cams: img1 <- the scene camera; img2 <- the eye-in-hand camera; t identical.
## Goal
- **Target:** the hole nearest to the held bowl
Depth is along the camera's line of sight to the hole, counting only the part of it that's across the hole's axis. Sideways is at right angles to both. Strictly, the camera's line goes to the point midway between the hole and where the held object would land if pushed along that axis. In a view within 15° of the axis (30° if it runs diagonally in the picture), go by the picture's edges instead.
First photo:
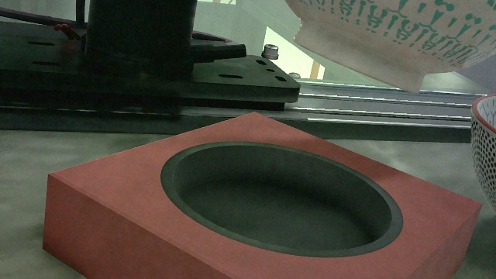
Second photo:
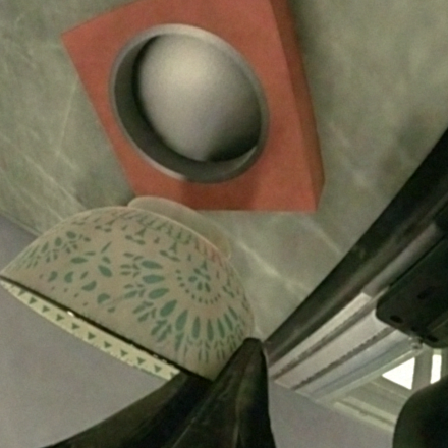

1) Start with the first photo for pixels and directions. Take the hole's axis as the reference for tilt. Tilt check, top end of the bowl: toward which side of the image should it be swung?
Left
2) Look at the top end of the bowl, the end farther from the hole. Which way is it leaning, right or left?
Right
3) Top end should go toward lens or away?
toward
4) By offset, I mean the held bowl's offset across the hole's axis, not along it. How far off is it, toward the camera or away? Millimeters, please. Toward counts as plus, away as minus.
-40.0 mm
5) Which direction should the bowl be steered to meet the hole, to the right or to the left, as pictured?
It should be steered to the left.
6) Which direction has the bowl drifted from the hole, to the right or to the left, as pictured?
It has drifted to the right.
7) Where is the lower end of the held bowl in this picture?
(354, 67)
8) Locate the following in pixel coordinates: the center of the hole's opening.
(282, 190)
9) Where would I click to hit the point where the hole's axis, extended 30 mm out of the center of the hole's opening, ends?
(299, 113)
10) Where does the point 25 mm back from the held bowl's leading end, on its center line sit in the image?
(380, 7)
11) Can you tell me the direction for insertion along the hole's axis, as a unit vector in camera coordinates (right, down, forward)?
[-0.18, 0.92, 0.36]
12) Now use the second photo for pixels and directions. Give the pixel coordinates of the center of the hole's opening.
(181, 111)
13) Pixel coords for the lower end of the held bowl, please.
(178, 231)
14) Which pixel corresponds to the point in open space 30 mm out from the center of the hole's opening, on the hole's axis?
(151, 140)
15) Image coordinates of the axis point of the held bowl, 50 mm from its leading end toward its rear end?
(129, 326)
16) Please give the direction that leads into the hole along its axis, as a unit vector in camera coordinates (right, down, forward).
[0.40, -0.68, 0.61]
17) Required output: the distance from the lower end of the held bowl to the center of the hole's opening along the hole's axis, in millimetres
41.0 mm
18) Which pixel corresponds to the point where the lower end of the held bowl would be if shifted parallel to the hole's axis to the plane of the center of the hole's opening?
(212, 181)
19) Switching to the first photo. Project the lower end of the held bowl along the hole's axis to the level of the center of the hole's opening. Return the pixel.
(331, 160)
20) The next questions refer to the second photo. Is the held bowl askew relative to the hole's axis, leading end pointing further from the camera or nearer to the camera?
nearer
